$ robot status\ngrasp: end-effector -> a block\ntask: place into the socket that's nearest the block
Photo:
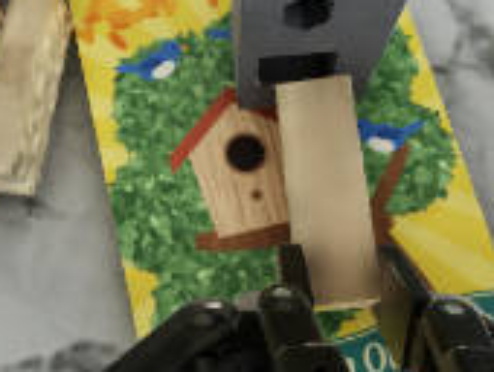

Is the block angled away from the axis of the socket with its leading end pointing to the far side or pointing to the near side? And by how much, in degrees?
Far side, 1 degree
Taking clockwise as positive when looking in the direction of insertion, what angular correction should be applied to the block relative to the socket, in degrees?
8°
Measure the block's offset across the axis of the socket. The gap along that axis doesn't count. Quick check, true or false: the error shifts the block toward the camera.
False
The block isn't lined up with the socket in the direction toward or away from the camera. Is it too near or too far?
Too far
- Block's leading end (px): (312, 90)
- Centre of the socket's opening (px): (296, 68)
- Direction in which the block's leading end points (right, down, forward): [-0.09, -0.96, 0.26]
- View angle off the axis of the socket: 60 degrees
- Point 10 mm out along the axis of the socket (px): (300, 95)
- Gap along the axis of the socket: 4.3 mm
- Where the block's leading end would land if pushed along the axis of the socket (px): (310, 78)
